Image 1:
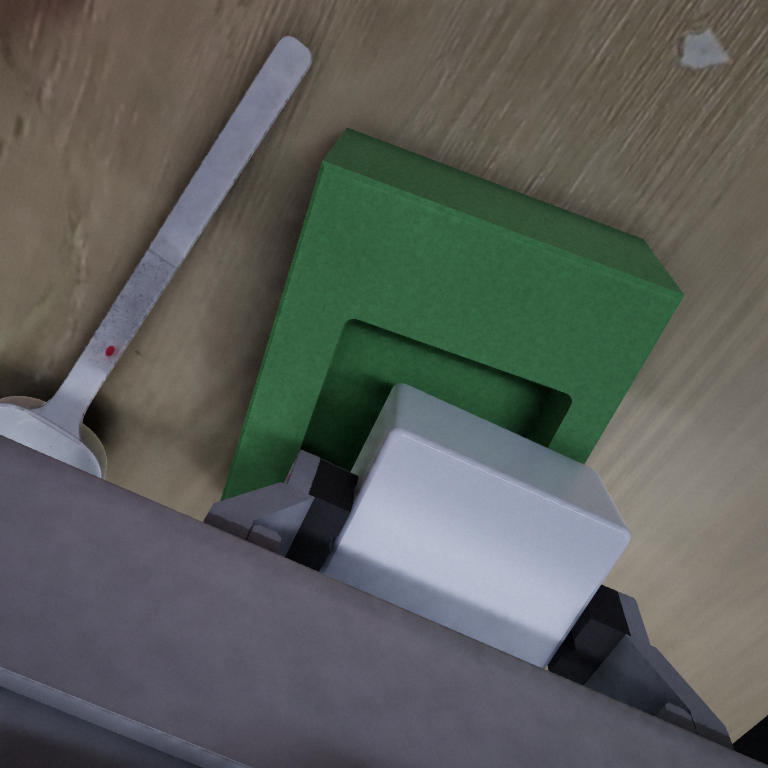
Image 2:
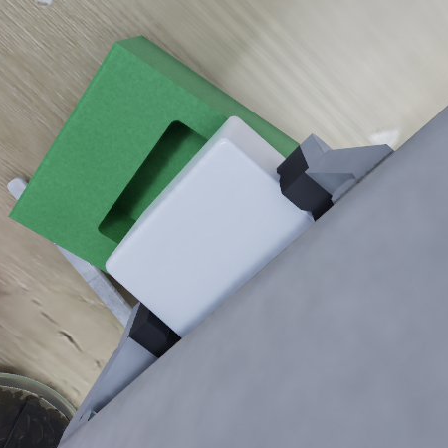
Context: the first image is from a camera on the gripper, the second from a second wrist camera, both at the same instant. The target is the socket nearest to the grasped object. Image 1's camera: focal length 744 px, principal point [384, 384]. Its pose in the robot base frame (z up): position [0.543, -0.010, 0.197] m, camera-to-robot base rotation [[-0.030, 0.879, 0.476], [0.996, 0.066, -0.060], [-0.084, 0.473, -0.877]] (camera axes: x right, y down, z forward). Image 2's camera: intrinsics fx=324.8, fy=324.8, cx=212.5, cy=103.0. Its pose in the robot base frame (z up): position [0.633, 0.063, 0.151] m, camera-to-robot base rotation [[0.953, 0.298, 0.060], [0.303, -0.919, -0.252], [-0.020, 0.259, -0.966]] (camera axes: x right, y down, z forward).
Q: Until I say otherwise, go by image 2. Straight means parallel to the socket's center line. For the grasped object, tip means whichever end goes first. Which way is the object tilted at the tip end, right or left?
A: Right
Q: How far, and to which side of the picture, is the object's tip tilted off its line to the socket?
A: 8.1° to the right
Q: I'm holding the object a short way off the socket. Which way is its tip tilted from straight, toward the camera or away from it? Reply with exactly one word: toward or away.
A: away
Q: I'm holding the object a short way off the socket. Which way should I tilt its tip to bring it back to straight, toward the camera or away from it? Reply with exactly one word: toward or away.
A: toward
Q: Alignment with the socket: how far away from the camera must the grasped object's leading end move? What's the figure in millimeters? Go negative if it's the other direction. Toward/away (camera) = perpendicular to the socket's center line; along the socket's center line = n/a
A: 3.6
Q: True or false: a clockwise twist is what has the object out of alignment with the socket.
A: True
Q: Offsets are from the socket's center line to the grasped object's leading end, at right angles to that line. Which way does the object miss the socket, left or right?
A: right
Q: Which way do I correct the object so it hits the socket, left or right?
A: left
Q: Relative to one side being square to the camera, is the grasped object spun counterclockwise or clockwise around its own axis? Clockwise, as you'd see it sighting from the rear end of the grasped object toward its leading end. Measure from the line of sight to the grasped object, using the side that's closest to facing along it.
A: clockwise
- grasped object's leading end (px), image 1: [449, 518]
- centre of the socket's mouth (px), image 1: [420, 451]
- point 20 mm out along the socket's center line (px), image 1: [416, 500]
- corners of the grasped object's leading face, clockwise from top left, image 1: [396, 379], [602, 472], [496, 641], [305, 561]
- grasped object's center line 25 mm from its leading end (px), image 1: [454, 574]
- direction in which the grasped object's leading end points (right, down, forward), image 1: [0.04, -0.33, 0.94]
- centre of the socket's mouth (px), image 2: [195, 216]
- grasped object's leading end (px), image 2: [240, 218]
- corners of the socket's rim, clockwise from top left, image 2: [174, 117], [300, 201], [213, 299], [95, 230]
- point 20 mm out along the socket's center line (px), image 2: [191, 252]
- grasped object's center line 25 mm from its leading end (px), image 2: [234, 262]
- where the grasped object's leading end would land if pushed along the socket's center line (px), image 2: [239, 208]
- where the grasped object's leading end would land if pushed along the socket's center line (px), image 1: [449, 502]
